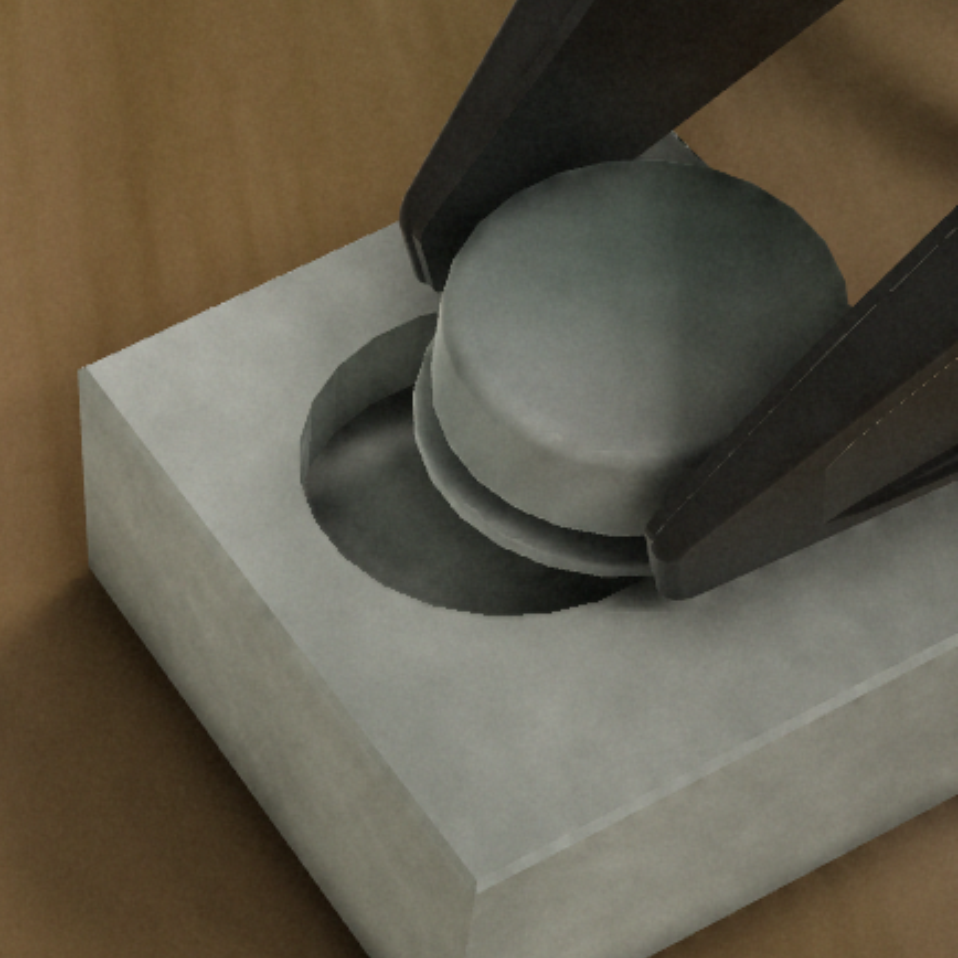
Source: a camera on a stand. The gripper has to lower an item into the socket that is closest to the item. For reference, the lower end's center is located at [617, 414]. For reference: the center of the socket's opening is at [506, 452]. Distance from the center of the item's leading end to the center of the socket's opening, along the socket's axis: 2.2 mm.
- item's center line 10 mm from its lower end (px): [637, 333]
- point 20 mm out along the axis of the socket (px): [532, 275]
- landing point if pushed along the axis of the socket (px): [613, 432]
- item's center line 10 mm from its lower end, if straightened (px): [634, 326]
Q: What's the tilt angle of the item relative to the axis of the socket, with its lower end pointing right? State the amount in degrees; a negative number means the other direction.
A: -1
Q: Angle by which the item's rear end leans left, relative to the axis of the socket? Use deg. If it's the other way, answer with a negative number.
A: -1
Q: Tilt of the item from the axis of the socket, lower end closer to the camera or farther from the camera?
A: farther
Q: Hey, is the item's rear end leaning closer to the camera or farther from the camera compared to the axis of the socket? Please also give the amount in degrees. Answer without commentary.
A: closer, 3°
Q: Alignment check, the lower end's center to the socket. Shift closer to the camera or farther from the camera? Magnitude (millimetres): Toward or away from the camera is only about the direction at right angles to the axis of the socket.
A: closer, 3.5 mm
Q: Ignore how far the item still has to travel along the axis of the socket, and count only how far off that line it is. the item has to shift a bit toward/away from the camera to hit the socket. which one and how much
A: toward, 3.5 mm
